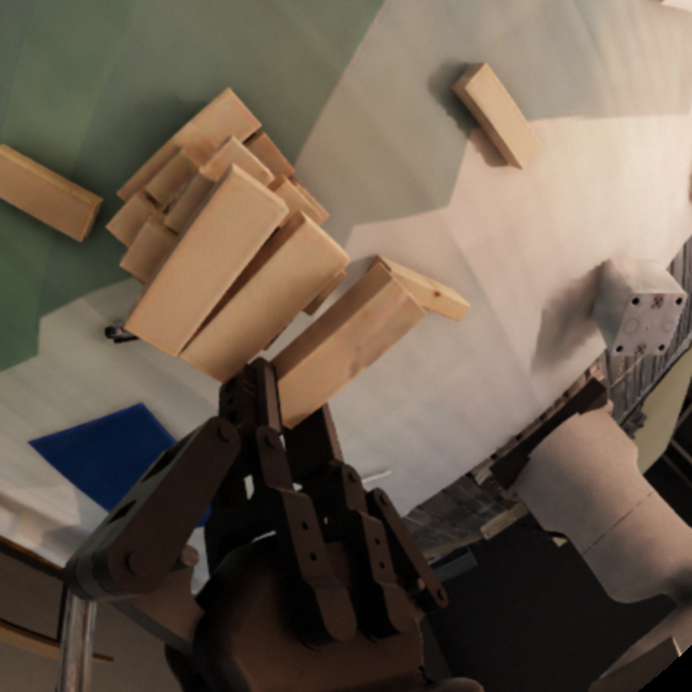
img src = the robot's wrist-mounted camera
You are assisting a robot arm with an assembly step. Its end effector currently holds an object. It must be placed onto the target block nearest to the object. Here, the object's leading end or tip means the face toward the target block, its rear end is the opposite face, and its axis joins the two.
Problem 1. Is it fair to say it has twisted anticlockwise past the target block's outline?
No

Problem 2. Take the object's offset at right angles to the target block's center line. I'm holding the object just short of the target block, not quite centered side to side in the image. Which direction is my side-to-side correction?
Leftward.

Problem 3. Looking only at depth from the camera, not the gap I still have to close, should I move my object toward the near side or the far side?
Toward the near side.
